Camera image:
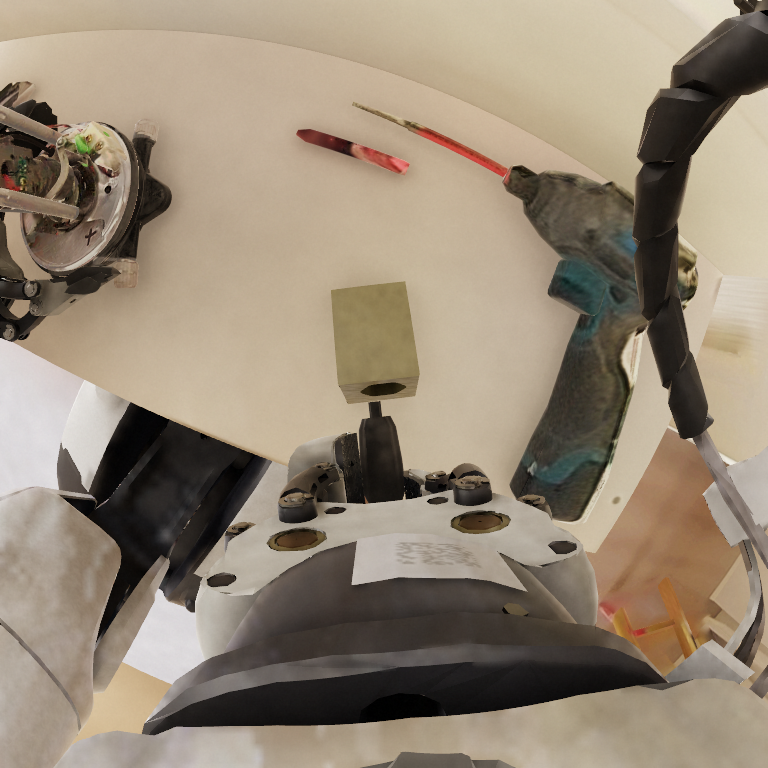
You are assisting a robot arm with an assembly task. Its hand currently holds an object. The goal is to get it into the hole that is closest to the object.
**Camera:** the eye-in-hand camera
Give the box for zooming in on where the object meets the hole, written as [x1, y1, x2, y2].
[270, 360, 450, 540]
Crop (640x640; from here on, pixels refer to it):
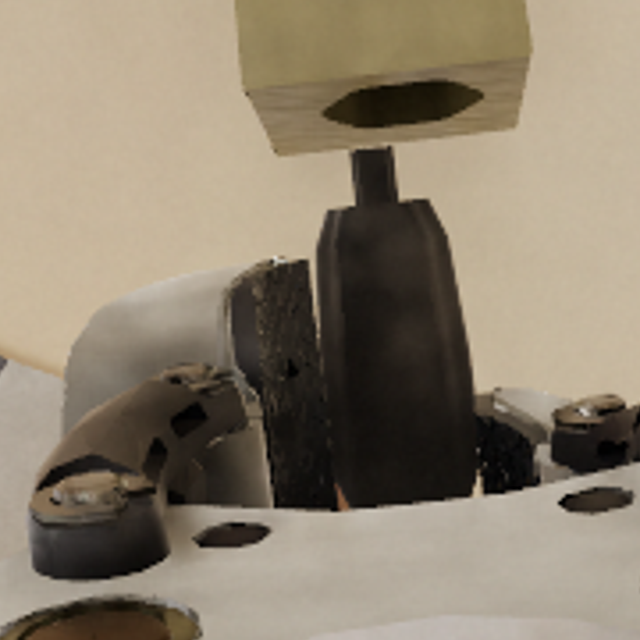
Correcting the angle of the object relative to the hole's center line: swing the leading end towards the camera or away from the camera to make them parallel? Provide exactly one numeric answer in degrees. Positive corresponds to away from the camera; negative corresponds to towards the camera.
11.9
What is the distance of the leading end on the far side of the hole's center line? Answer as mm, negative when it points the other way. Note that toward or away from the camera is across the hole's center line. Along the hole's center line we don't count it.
-1.6
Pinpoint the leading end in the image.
(370, 148)
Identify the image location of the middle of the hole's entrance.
(402, 105)
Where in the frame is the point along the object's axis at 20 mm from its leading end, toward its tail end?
(388, 305)
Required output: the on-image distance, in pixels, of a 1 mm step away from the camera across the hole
2.1
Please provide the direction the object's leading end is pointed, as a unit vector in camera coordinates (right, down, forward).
[-0.11, -0.99, 0.08]
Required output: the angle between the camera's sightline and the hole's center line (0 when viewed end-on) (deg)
74.2
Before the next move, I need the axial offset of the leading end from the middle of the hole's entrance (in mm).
5.6
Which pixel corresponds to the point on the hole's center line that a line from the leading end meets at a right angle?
(407, 147)
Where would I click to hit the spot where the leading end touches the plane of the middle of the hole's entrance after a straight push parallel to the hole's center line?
(366, 106)
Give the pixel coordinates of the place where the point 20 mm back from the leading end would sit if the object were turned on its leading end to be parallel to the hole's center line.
(388, 304)
